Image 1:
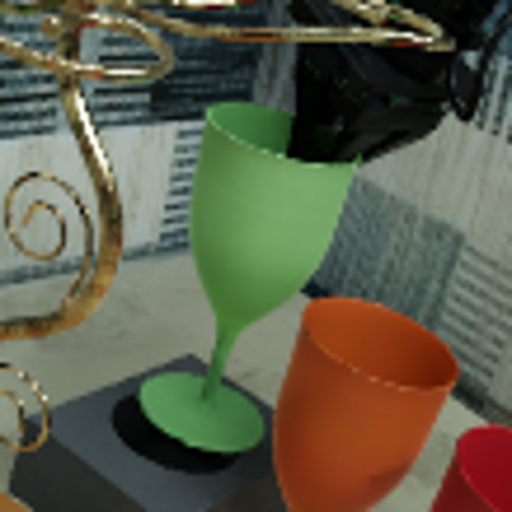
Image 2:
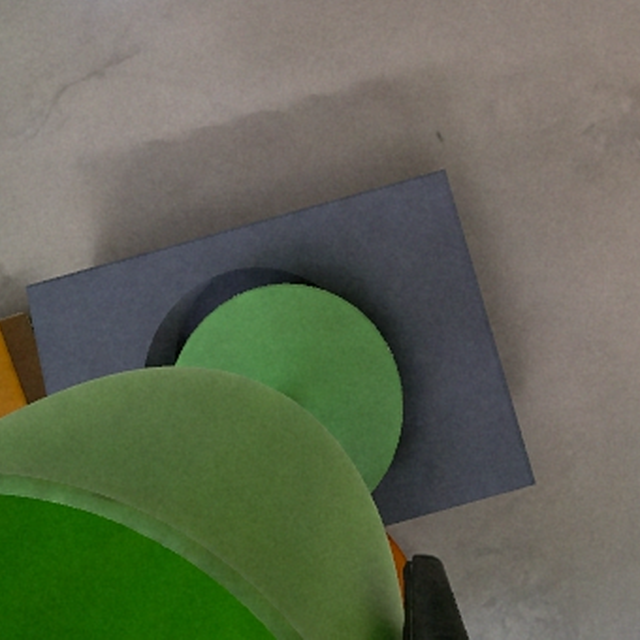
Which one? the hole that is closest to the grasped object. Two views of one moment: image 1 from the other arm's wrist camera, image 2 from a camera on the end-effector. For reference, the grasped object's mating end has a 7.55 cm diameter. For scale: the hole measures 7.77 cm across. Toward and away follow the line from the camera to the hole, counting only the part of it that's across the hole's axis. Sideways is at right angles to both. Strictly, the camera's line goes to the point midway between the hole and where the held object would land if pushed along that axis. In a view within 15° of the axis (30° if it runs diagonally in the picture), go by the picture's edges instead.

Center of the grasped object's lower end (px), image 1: (201, 413)
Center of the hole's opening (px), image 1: (175, 431)
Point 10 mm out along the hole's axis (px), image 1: (180, 416)
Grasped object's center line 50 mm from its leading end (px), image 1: (227, 334)
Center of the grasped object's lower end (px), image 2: (285, 404)
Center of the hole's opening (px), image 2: (255, 383)
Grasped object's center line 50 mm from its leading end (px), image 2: (250, 464)
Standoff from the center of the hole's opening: 12.5 mm
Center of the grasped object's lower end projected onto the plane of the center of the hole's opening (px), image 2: (291, 392)
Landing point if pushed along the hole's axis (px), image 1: (195, 431)

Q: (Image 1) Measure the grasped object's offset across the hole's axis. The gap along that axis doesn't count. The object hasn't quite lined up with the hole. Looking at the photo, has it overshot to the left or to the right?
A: It has overshot to the right.

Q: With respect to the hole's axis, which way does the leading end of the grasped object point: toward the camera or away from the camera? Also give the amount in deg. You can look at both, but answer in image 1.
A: Toward, 1 degree

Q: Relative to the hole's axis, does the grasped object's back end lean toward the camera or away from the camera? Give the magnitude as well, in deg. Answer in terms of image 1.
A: Away, 1 degree
